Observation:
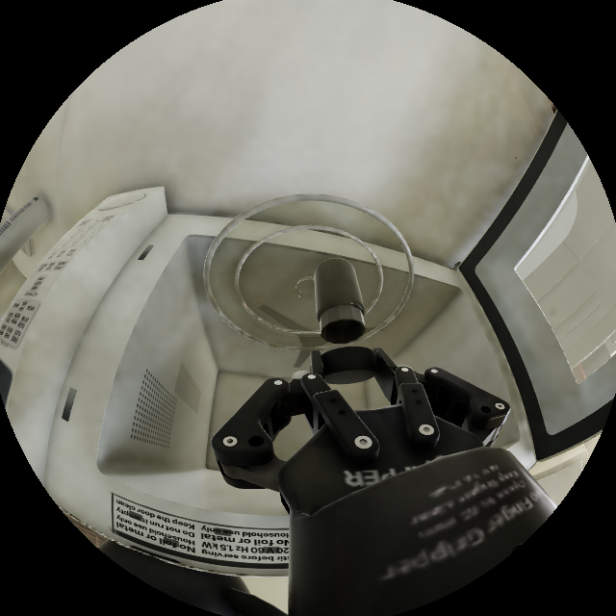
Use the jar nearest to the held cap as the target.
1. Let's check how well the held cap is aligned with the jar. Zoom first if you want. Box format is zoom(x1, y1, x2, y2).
zoom(310, 300, 410, 400)
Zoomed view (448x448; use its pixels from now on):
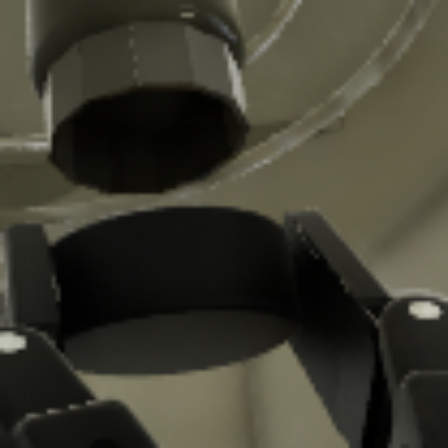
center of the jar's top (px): [149, 143]
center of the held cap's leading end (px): [164, 251]
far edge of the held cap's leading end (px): [169, 289]
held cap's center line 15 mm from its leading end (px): [172, 335]
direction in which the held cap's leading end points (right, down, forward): [-0.02, -0.83, 0.55]
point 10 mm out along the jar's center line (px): [156, 190]
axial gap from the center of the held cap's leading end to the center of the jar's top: 21.3 mm

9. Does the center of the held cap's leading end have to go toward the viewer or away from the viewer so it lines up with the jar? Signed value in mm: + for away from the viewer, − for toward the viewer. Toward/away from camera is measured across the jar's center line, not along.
-1.5

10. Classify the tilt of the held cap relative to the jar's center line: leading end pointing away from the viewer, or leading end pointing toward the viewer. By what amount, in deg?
toward, 6°
